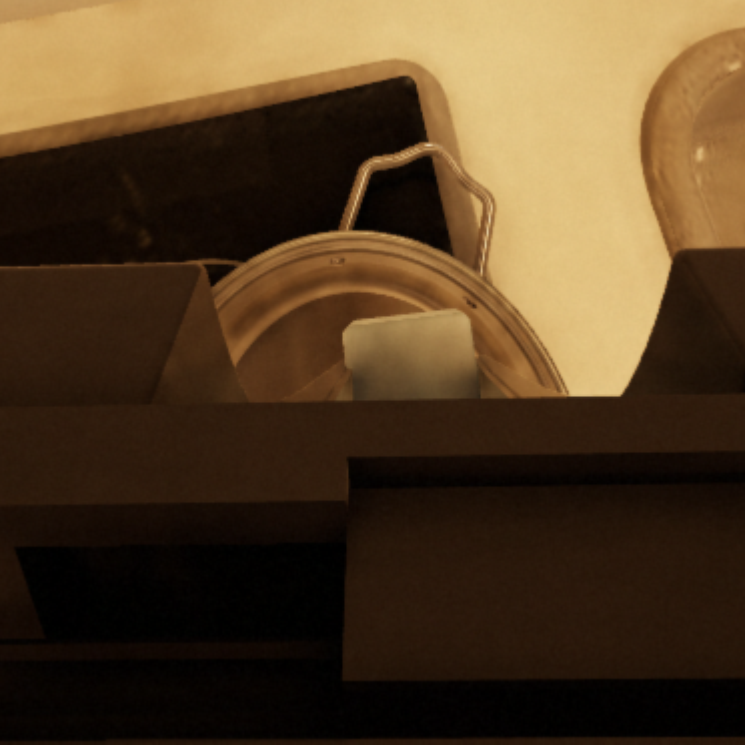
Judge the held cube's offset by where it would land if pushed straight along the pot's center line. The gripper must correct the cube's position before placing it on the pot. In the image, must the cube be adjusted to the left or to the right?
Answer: To the left
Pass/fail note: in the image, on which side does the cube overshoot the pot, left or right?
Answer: Right
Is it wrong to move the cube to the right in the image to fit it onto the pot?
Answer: Yes
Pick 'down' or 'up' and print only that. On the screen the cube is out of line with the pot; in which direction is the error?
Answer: up
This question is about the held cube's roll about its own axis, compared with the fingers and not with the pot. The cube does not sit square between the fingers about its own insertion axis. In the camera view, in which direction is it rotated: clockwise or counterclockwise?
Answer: Counterclockwise
